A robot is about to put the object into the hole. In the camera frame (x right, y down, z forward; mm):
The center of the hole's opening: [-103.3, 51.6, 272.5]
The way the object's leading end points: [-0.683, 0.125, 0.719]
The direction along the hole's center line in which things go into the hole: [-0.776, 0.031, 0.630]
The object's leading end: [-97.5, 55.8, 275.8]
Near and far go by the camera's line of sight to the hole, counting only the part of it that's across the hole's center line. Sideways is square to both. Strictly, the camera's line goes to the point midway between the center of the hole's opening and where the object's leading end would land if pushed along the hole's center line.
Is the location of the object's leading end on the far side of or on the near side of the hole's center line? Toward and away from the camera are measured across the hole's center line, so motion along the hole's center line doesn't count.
Far side
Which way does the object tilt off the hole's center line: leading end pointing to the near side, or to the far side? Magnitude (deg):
Far side, 9°
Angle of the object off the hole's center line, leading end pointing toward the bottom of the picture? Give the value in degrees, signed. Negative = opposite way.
3
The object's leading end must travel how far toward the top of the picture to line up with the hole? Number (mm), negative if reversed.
2.3
